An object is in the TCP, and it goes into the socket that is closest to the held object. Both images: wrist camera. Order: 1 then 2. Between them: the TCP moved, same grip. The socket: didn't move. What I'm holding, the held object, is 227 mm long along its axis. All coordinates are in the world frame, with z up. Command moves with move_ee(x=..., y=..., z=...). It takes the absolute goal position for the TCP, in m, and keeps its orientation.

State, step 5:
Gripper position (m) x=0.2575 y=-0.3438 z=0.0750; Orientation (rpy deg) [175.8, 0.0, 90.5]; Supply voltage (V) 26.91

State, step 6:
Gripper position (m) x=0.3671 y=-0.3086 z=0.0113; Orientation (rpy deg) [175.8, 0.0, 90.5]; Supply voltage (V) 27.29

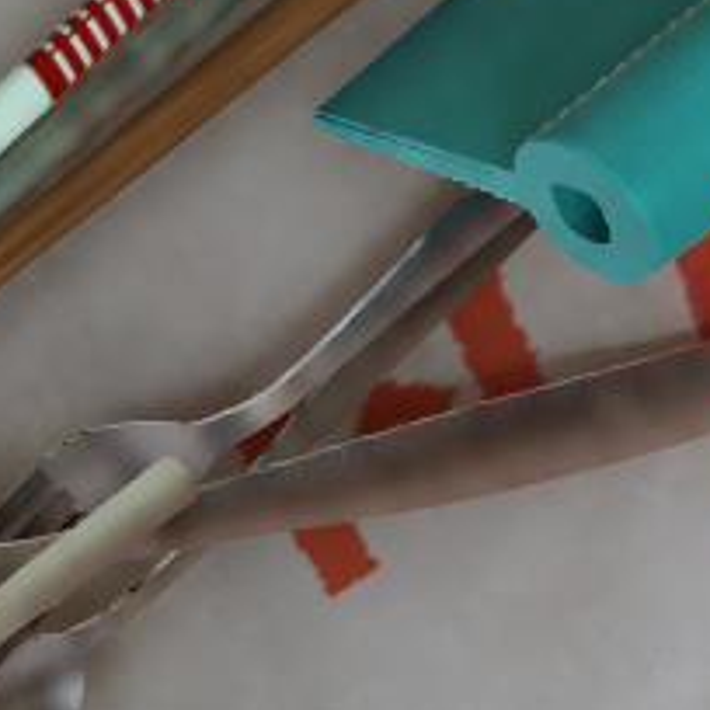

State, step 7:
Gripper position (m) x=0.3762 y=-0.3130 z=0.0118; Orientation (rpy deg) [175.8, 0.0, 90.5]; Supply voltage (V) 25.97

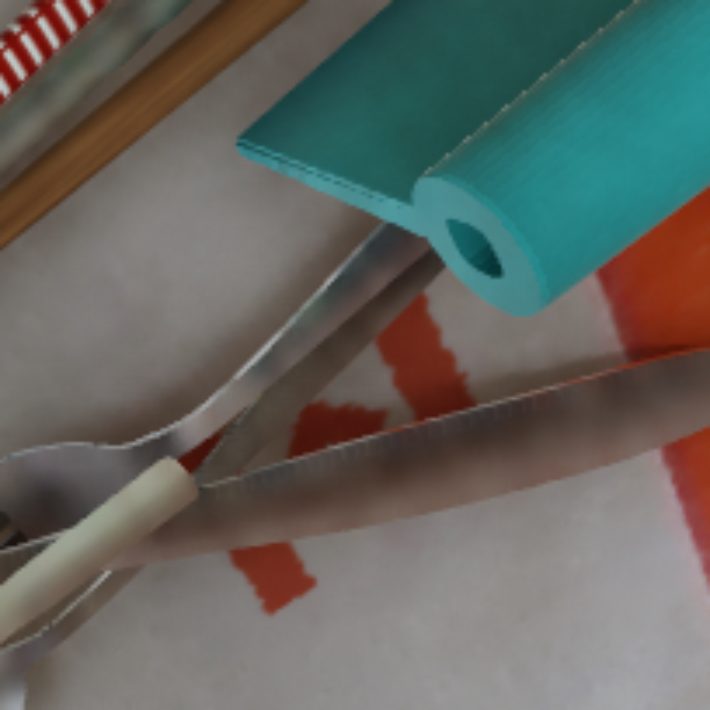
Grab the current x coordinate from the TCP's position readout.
0.3762
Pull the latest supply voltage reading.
25.97 V
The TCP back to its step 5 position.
move_ee(x=0.2575, y=-0.3438, z=0.0750)
